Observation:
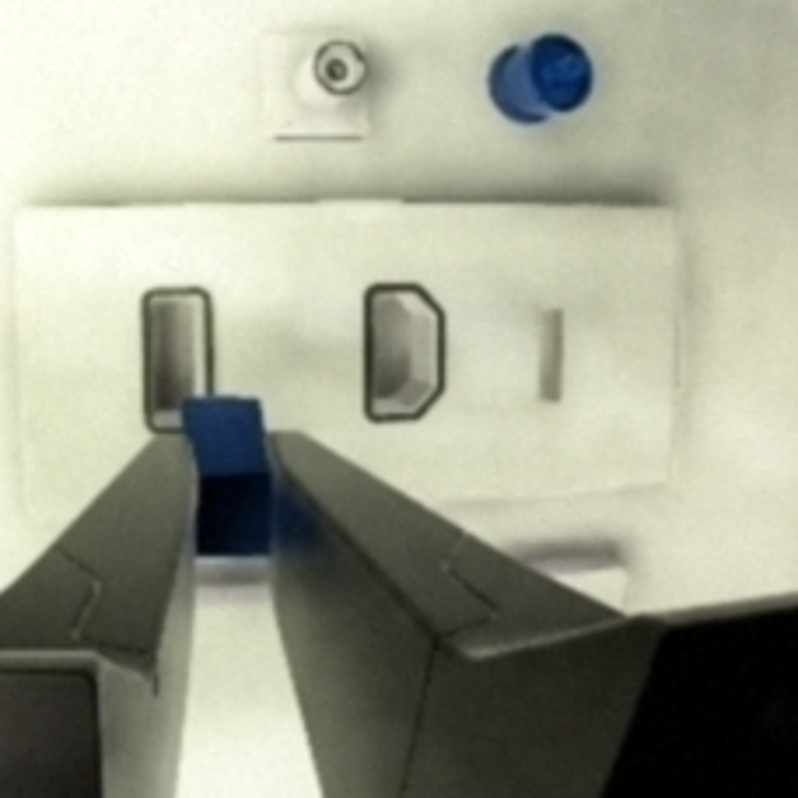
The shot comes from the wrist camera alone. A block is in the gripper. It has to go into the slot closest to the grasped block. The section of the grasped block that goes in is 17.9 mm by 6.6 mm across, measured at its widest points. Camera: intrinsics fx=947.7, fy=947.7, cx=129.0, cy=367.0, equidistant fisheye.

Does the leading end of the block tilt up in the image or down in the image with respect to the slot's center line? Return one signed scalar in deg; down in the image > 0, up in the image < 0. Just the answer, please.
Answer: -1

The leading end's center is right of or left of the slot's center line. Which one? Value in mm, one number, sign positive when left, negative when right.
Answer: -3

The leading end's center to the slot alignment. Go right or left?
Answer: left

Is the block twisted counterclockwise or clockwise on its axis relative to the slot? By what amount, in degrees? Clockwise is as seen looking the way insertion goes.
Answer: clockwise, 1 degree

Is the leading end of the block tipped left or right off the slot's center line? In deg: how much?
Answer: right, 3 degrees

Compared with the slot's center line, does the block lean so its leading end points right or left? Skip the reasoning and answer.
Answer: right

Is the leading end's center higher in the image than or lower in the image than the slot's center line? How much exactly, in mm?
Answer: lower, 11 mm

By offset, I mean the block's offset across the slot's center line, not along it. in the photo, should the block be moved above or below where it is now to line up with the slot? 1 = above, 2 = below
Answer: 1

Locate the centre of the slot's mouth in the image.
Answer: (178, 361)

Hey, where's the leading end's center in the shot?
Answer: (214, 461)

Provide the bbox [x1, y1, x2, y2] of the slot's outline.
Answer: [152, 298, 203, 423]

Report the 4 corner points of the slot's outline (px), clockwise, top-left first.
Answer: (152, 300), (200, 298), (203, 422), (155, 423)

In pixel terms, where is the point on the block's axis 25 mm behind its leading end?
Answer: (230, 513)

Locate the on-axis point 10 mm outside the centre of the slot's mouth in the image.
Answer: (183, 369)

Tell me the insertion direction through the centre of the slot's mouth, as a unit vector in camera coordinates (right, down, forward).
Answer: [-0.03, -0.12, 0.99]

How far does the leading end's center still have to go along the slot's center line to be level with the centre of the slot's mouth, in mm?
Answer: Unclear from nearly end-on: probably 18 to 34 mm. A side view would help.

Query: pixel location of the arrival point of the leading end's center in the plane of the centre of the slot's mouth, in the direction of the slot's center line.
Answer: (197, 430)
